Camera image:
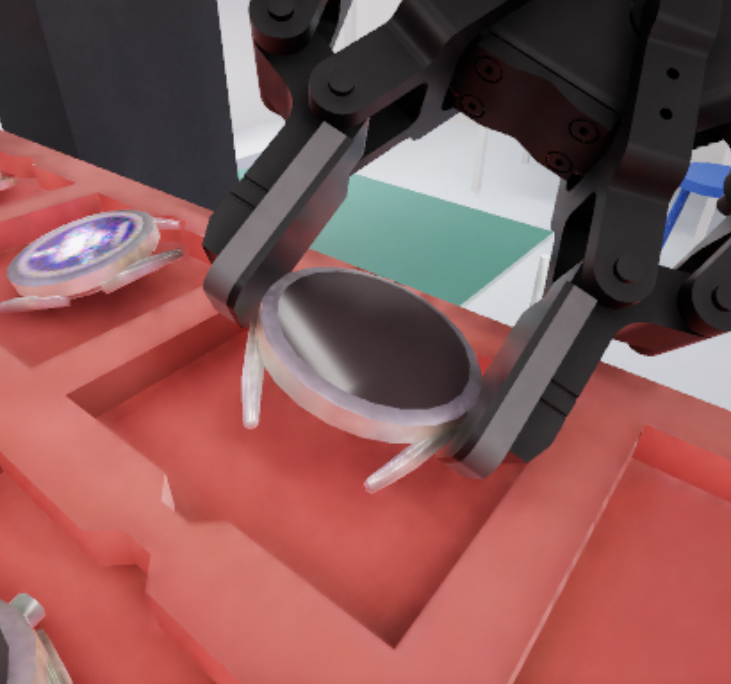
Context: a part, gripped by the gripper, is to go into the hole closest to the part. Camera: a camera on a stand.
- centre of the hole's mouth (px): x=324, y=395
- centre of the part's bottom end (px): x=359, y=370
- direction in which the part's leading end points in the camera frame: [-0.36, 0.74, 0.58]
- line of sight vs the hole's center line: 49°
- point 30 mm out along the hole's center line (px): x=319, y=280
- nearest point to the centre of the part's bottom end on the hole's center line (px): x=322, y=352
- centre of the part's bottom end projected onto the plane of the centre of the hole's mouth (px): x=358, y=414
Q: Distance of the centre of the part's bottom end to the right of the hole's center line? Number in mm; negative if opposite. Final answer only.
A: 8
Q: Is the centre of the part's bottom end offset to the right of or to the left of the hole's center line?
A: right
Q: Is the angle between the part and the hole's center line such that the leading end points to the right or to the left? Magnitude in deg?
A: 20° left
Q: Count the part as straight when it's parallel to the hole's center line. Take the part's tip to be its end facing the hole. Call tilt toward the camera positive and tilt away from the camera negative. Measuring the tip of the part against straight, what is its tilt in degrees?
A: -3°
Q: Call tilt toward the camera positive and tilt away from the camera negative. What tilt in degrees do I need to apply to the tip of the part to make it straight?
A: +3°
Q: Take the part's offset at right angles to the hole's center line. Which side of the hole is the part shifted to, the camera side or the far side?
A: The camera side, 6 mm.
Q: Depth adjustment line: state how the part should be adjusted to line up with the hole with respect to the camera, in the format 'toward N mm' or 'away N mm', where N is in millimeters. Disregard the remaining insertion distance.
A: away 6 mm
